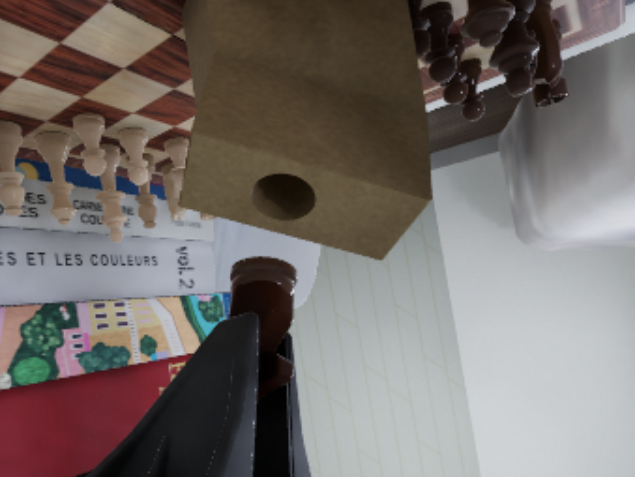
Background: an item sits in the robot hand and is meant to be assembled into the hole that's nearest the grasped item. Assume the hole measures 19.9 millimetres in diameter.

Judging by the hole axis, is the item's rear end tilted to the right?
yes
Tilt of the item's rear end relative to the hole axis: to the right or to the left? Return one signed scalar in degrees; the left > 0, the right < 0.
-5
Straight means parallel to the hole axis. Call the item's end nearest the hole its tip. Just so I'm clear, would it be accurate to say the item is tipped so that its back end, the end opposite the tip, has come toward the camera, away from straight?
No
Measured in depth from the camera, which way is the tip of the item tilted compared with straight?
Toward the camera
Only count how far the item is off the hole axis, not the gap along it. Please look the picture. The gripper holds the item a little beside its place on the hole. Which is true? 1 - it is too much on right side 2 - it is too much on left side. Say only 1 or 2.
2
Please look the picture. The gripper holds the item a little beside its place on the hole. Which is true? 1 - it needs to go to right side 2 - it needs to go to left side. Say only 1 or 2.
1
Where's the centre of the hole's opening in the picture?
(282, 198)
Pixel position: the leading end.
(263, 272)
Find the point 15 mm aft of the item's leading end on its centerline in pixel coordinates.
(260, 323)
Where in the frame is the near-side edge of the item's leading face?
(266, 256)
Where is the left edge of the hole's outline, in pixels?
(250, 193)
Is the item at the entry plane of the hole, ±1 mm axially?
no
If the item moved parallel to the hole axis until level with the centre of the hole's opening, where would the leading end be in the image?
(275, 197)
